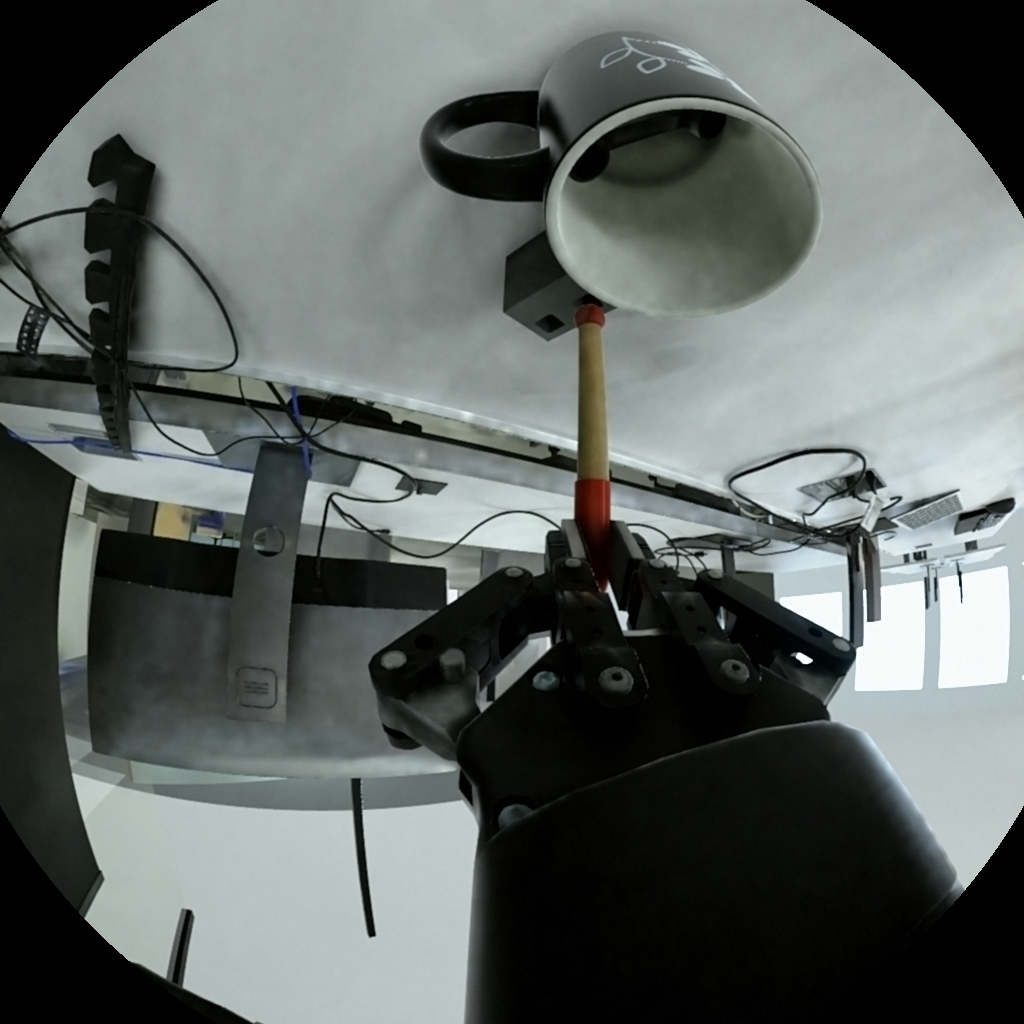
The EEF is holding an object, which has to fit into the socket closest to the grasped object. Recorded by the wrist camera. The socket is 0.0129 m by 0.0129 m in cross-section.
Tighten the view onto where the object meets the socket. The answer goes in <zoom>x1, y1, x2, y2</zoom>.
<zoom>490, 220, 650, 380</zoom>
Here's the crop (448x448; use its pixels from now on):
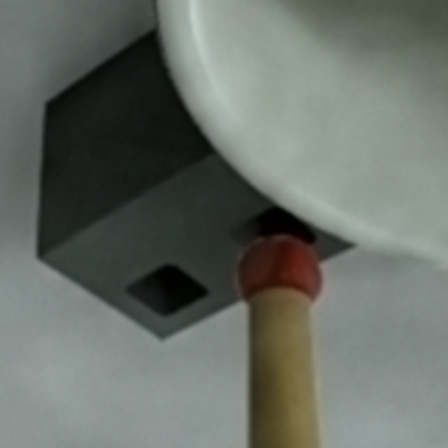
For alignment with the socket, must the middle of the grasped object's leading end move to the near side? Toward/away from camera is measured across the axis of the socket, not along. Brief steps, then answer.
Leading end at [278, 247], socket at [272, 235]
Gap along the axis ≈ 10.0 mm
Pushed straight in, it lands at [274, 208]
Its miss has a component of 27.2 px to the near side
Scale that way ≈ 3.62 px/mm
Offset = 27.2 / 3.62 = 7.5 mm
Answer: no
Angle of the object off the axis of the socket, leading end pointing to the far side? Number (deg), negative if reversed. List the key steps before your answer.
Leading end at [278, 247]
30 mm back along its center line: [284, 395]
If it were straight, that would be at [290, 383]
The difference has a component of 13.2 px to the far side
At about 3.44 px/mm, that's 13.2 / 3.44 = 3.8 mm
Its back end leans asin(3.8 / 30) = 7° that way, so its leading end points to the near side
Answer: -7
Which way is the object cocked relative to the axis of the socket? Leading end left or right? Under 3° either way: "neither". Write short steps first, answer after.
Leading end at [278, 247]
30 mm back along its center line: [284, 395]
If it were straight, that would be at [290, 383]
The difference has a component of 7.4 px left
At about 6.11 px/mm, that's 7.4 / 6.11 = 1.2 mm
Its back end leans asin(1.2 / 30) = 2° that way, so its leading end points right
Answer: neither
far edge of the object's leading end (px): [280, 265]
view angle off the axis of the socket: 47°
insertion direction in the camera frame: [0.03, -0.97, 0.23]
